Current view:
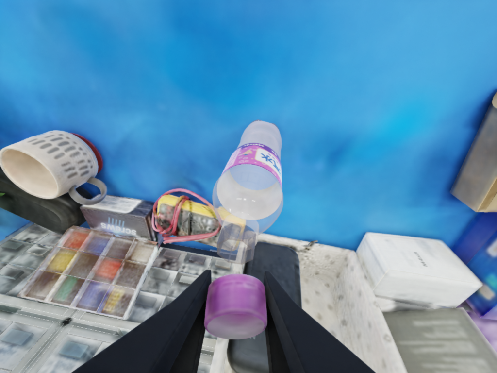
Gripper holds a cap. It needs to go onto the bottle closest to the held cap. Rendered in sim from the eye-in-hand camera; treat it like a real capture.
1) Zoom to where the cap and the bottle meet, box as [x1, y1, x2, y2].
[170, 210, 330, 370]
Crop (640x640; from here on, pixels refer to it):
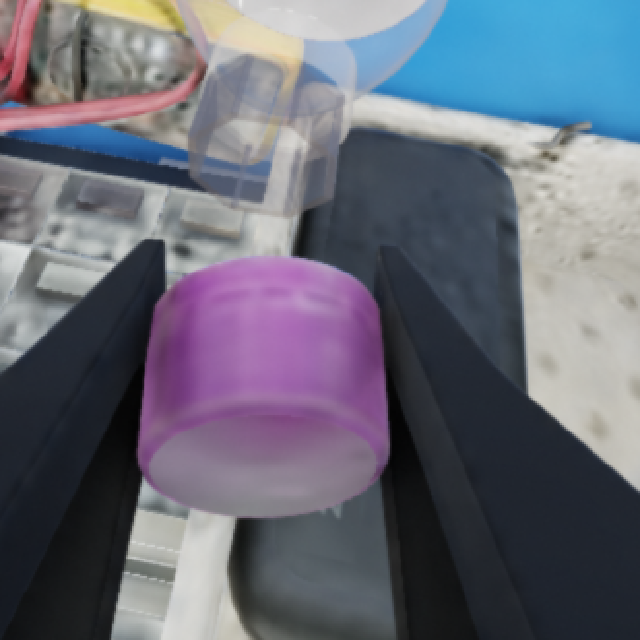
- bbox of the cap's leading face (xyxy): [152, 254, 379, 379]
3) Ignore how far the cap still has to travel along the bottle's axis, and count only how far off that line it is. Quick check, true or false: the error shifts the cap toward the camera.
False
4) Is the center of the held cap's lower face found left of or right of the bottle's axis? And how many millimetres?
right, 5 mm
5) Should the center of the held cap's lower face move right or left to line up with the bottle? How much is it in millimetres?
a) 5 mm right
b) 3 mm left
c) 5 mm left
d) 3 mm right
c
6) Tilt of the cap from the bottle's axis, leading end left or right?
left
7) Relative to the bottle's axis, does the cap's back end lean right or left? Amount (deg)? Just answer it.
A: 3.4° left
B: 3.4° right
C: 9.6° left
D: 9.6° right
D
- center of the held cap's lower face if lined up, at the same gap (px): [229, 303]
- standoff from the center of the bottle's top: 22 mm
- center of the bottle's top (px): [260, 168]
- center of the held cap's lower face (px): [266, 321]
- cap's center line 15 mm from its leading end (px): [264, 449]
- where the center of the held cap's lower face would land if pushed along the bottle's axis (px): [292, 184]
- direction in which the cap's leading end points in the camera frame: [-0.03, -0.54, 0.84]
